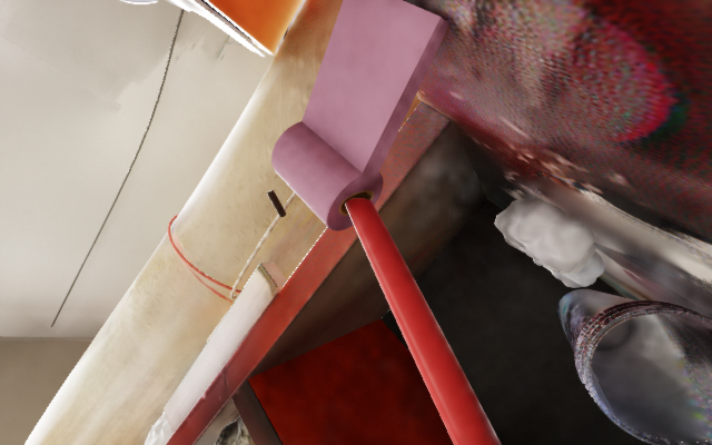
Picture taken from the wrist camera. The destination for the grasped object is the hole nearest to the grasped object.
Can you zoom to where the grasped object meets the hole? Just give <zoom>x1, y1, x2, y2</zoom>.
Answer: <zoom>270, 140, 460, 330</zoom>
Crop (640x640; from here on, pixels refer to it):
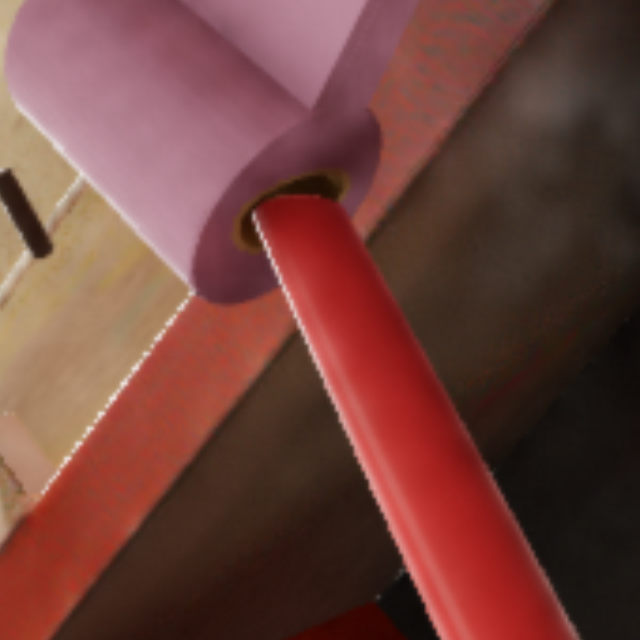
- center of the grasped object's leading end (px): (294, 208)
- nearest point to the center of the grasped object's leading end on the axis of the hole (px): (301, 220)
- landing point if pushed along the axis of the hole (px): (284, 199)
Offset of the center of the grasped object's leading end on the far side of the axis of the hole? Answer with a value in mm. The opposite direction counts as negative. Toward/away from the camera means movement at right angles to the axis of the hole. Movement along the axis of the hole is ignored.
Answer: -3.6
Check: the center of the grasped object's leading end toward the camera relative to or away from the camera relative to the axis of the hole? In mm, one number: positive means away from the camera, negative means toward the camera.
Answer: -3.6
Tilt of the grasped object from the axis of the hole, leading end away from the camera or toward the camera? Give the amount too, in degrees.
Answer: away, 6 degrees
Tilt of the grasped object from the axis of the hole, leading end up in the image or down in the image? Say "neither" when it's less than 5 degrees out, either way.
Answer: up
